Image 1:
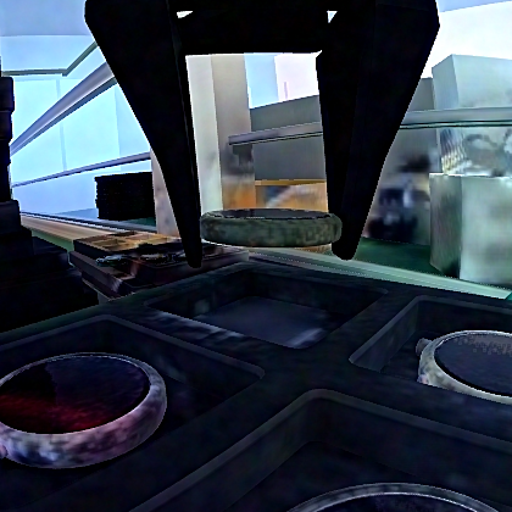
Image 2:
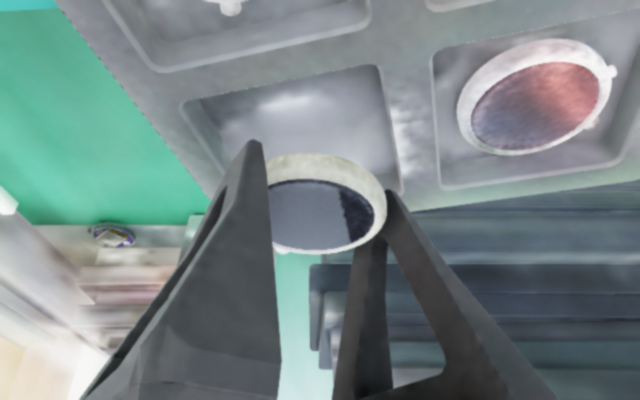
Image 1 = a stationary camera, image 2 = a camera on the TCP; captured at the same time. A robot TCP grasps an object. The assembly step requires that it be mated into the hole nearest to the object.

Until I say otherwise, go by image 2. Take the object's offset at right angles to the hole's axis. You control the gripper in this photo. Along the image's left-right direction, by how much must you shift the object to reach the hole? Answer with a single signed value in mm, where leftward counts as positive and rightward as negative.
+2.6 mm
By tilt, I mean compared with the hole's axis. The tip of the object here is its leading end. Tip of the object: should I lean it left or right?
Left.
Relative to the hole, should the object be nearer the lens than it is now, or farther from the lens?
Farther
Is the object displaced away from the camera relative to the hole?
No
